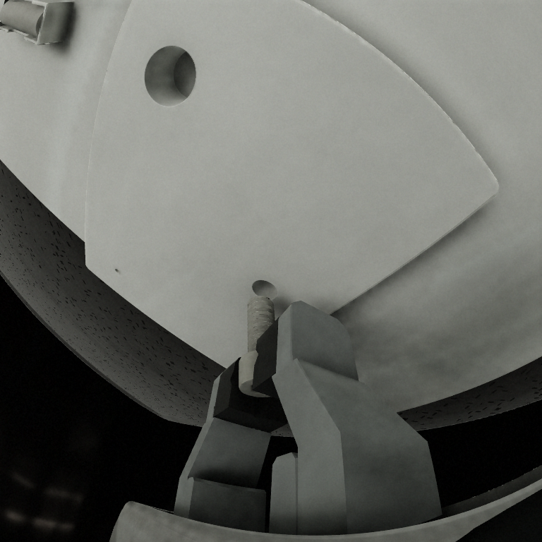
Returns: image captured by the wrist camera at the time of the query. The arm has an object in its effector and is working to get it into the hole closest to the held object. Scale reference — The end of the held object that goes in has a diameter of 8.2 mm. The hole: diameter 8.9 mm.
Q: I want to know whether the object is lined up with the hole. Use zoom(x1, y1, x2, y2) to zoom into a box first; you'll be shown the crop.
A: zoom(190, 240, 310, 360)
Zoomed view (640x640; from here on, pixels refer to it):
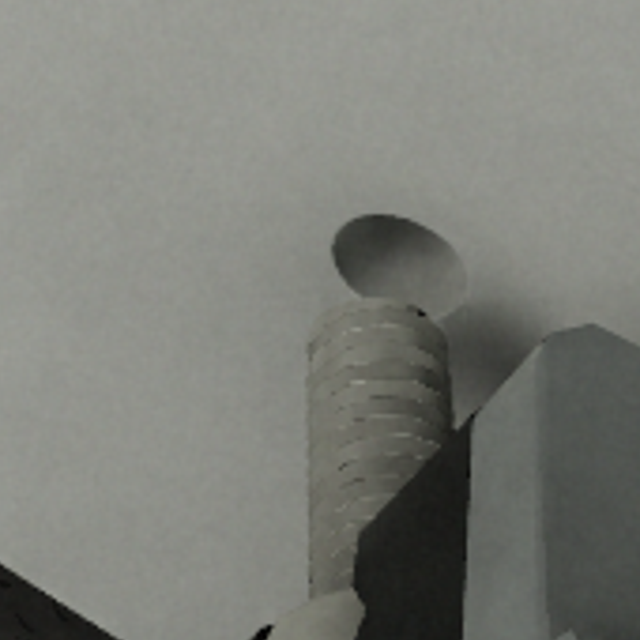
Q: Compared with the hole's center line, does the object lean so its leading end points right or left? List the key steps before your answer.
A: Leading end at [376, 343]
10 mm back along its center line: [383, 481]
If it were straight, that would be at [315, 474]
The difference has a component of 64.4 px right
At about 18.54 px/mm, that's 64.4 / 18.54 = 3.5 mm
Its tail end leans asin(3.5 / 10) = 20° that way, so its leading end points left
=> Left
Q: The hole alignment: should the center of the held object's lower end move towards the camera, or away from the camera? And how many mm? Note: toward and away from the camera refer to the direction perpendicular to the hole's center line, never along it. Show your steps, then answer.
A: Leading end at [376, 343], hole at [398, 269]
Gap along the axis ≈ 8.9 mm
Pushed straight in, it lands at [424, 241]
Its miss has a component of 36.4 px towards the camera
Scale that way ≈ 10.49 px/mm
Offset = 36.4 / 10.49 = 3.5 mm
=> Away, 3.5 mm
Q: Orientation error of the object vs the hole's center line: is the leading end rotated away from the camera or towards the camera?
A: Away
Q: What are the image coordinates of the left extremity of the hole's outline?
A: [335, 239]
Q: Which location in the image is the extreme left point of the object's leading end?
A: [308, 330]
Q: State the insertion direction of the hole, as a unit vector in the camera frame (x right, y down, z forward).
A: [0.31, -0.63, 0.71]
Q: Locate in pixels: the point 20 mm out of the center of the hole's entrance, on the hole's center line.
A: [283, 513]
